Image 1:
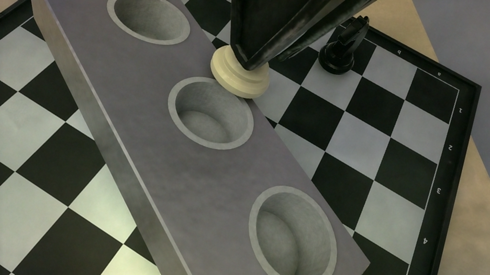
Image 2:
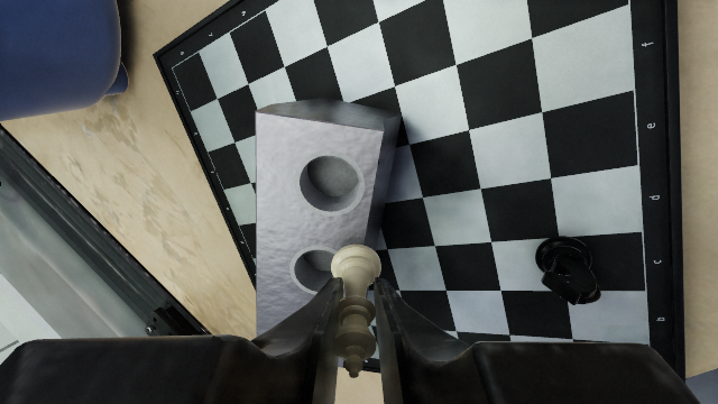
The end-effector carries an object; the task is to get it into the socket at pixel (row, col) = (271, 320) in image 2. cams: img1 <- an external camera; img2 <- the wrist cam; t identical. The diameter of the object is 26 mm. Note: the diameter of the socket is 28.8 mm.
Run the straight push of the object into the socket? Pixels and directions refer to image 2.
Not yet. Move the object 18.5 mm to the left and 11.5 mm further from the camera. Then push it straight in.
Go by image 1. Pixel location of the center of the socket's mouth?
x=213, y=110
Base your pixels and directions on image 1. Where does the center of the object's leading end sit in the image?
x=238, y=74
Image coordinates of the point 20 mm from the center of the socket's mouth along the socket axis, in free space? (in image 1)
x=235, y=73
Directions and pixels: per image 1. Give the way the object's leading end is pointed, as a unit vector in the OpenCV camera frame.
[-0.46, 0.53, 0.71]
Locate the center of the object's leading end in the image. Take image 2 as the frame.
x=356, y=264
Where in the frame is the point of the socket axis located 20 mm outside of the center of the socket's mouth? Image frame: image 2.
x=313, y=297
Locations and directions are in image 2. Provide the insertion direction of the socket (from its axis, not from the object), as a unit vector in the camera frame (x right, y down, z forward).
[0.04, -0.42, 0.91]
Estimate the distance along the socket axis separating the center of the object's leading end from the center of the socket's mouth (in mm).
3.9 mm
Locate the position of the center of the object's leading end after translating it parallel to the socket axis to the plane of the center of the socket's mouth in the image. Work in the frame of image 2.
x=356, y=259
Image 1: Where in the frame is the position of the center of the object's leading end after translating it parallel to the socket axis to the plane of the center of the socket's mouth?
x=234, y=81
